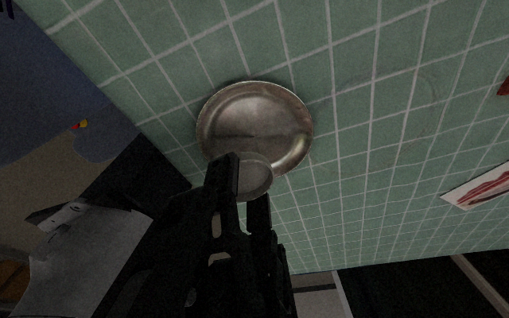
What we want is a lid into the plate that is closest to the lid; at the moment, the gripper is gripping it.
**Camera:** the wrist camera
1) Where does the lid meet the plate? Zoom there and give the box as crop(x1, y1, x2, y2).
crop(130, 0, 380, 250)
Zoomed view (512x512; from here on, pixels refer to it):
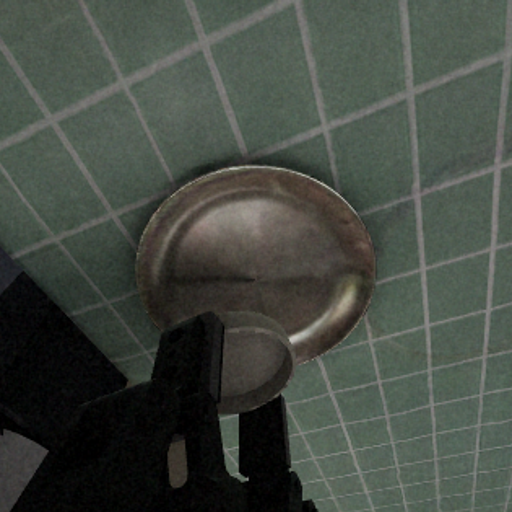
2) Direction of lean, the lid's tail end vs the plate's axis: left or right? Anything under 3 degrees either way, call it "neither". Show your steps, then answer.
Leading end at [233, 357]
10 mm back along its center line: [237, 373]
If it were straight, that would be at [232, 374]
The difference has a component of 5.1 px right
At about 2.31 px/mm, that's 5.1 / 2.31 = 2.2 mm
Its tail end leans asin(2.2 / 10) = 13° that way, so its leading end points left
So: Right
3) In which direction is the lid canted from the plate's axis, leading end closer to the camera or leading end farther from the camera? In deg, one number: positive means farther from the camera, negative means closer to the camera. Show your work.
Leading end at [233, 357]
10 mm back along its center line: [237, 373]
If it were straight, that would be at [232, 374]
The difference has a component of 0.3 px closer to the camera
At about 1.57 px/mm, that's 0.3 / 1.57 = 0.2 mm
Its tail end leans asin(0.2 / 10) = 1° that way, so its leading end points farther from the camera
So: 1
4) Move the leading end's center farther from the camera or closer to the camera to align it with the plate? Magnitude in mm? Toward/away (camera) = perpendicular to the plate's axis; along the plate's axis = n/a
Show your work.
Leading end at [233, 357], plate at [254, 292]
Gap along the axis ≈ 57.8 mm
Pushed straight in, it lands at [237, 286]
Its miss has a component of 5.1 px closer to the camera
Scale that way ≈ 1.43 px/mm
Offset = 5.1 / 1.43 = 3.6 mm
So: Farther, 3.6 mm
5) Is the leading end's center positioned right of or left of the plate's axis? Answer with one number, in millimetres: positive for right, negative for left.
-10.2
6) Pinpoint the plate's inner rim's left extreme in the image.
[138, 289]
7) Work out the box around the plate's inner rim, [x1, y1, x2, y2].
[139, 171, 370, 370]
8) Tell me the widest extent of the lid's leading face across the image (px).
117 px
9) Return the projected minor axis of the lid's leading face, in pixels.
83 px
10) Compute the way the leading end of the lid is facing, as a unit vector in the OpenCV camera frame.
[-0.23, -0.62, 0.75]
